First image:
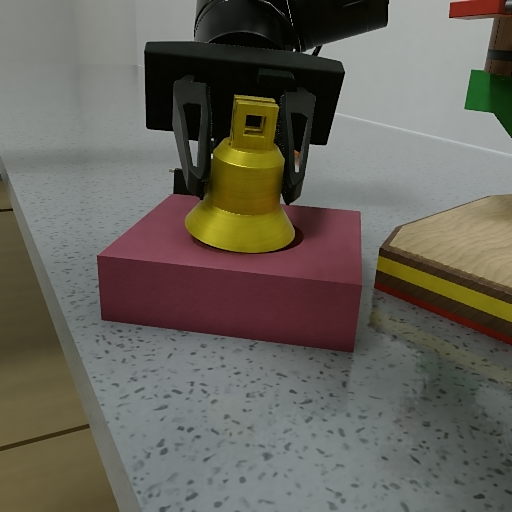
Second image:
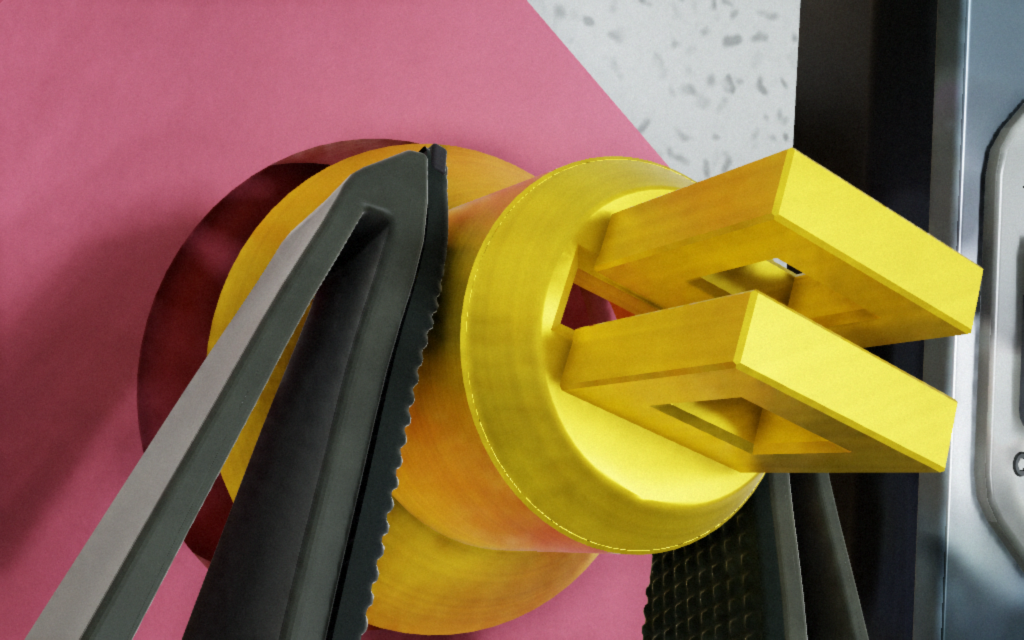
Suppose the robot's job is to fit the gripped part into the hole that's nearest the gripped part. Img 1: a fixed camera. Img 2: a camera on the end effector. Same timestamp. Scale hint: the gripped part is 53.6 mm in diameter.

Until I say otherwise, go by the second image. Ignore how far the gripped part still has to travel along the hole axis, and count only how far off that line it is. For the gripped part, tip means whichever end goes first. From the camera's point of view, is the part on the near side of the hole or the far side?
The far side.

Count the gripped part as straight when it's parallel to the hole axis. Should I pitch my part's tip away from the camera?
No.

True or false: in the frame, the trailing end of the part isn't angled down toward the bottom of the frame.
True

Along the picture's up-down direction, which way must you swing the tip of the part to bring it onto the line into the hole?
Upward

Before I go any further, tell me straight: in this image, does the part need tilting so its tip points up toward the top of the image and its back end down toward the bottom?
Yes

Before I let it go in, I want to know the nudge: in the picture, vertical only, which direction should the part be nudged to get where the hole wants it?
Down

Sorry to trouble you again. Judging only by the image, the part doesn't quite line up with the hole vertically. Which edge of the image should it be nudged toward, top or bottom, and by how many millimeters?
Bottom, 1.3 mm

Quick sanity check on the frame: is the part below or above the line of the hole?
Above
